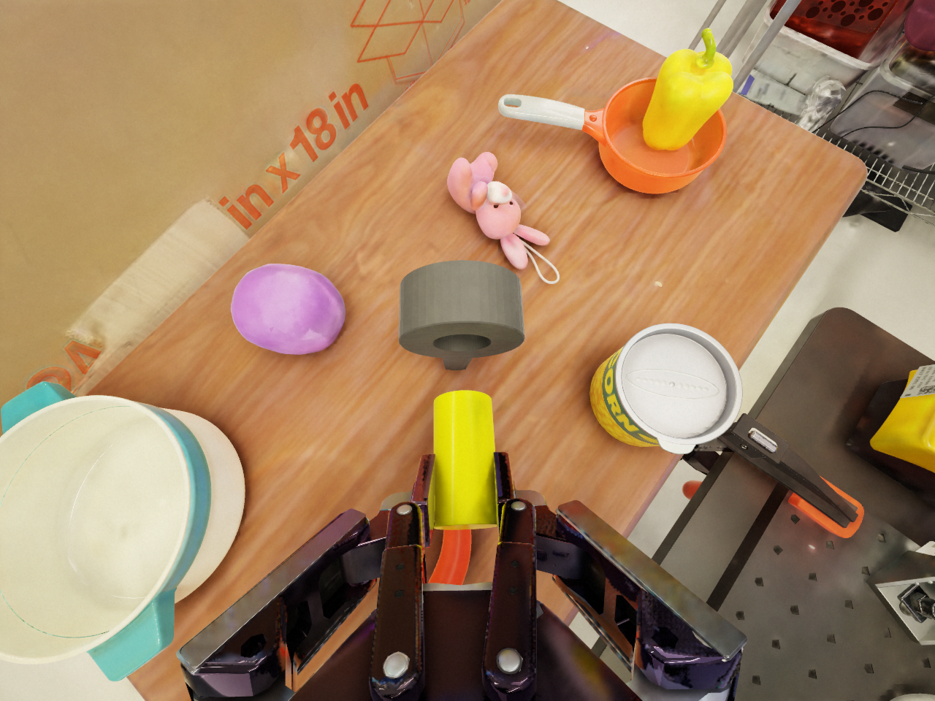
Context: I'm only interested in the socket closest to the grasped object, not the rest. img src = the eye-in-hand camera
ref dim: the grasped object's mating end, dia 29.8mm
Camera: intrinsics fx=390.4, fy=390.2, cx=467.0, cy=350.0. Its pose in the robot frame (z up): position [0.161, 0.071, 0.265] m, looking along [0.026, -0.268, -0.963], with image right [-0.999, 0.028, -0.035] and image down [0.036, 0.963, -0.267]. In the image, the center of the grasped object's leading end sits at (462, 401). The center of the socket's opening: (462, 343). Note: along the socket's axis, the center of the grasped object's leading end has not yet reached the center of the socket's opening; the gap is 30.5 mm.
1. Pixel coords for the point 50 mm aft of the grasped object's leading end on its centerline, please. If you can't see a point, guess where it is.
(466, 504)
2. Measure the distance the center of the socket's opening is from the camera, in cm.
20.8 cm
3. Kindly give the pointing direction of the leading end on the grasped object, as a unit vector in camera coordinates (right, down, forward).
[-0.04, -0.88, 0.48]
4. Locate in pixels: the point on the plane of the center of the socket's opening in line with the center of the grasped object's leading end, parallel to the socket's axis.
(461, 344)
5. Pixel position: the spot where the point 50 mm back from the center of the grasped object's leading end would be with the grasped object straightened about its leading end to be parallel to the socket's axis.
(465, 504)
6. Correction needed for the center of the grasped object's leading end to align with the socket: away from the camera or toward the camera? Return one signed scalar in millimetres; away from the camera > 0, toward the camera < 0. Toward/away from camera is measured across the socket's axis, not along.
-1.9
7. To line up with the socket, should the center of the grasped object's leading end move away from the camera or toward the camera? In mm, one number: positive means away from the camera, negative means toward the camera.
-1.9
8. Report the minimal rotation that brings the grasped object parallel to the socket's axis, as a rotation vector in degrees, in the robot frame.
[-13, 0, -1]
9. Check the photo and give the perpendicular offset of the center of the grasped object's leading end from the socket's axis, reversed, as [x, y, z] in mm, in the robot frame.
[-0.5, 0.0, 1.9]
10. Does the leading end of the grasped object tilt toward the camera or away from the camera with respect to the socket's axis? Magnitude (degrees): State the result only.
away, 13 degrees
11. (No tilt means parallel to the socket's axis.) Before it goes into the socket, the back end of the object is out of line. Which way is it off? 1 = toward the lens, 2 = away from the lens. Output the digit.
1
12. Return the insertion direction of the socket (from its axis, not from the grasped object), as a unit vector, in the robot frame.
[0.00, -1.00, 0.00]
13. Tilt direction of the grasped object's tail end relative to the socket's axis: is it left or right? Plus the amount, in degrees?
right, 1 degree
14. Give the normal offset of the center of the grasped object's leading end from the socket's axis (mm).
2.0 mm
